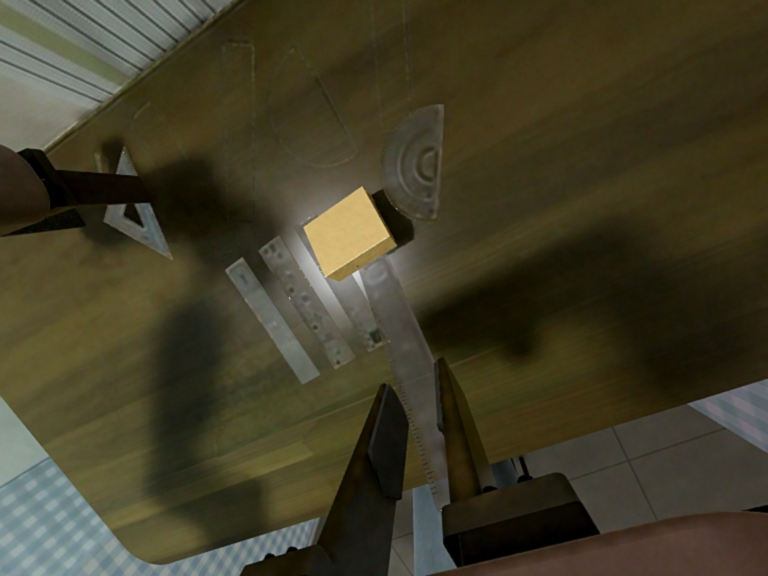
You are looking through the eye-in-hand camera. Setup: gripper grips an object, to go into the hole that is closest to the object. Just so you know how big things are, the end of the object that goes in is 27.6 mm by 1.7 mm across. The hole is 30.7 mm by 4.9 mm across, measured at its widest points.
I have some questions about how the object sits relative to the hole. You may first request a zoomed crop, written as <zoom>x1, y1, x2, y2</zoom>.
<zoom>330, 210, 470, 350</zoom>
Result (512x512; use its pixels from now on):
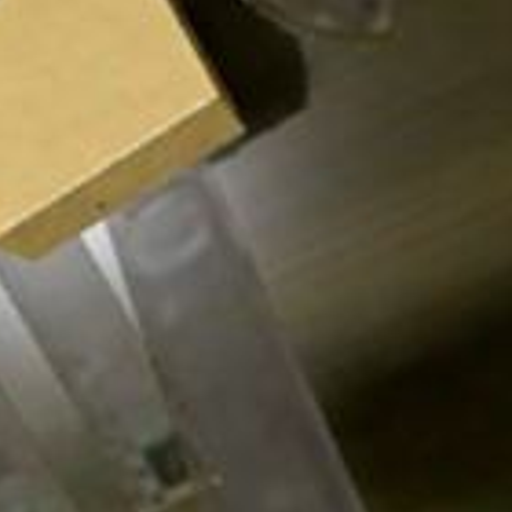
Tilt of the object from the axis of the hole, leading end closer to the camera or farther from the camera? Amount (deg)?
19 deg farther
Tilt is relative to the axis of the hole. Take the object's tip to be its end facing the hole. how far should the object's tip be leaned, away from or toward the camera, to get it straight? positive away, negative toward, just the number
-19°
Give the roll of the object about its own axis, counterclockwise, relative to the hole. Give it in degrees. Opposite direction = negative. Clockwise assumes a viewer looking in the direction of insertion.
-1
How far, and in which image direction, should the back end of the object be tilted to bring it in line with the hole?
4° to the right
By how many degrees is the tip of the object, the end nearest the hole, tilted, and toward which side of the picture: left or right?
4° to the right
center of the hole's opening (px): (155, 173)
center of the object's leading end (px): (155, 189)
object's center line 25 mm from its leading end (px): (186, 270)
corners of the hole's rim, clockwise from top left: (95, 205), (209, 134), (215, 141), (104, 210)
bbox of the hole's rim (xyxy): [95, 134, 215, 210]
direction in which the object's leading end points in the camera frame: [-0.29, -0.75, 0.59]
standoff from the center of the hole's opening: 3.4 mm
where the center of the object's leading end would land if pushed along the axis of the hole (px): (149, 177)
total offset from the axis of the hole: 1.7 mm
